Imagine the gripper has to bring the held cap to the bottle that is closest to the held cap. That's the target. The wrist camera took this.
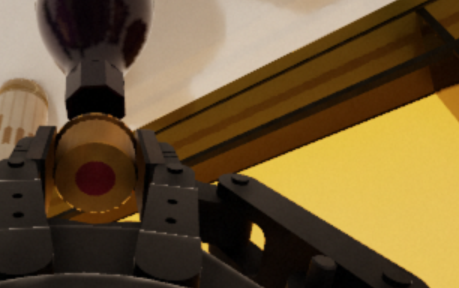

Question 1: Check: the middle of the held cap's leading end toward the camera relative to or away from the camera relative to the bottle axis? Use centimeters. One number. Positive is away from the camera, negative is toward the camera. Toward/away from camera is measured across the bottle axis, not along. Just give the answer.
0.4
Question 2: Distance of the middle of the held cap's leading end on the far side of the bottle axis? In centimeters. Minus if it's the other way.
0.4
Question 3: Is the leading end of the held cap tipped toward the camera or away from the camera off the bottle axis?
away
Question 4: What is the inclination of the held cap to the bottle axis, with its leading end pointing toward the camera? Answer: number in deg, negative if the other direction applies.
-20
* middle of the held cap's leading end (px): [95, 152]
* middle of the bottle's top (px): [95, 108]
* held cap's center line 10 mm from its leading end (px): [95, 164]
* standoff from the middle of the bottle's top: 2.1 cm
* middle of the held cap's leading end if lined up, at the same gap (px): [95, 145]
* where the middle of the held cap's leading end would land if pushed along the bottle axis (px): [95, 115]
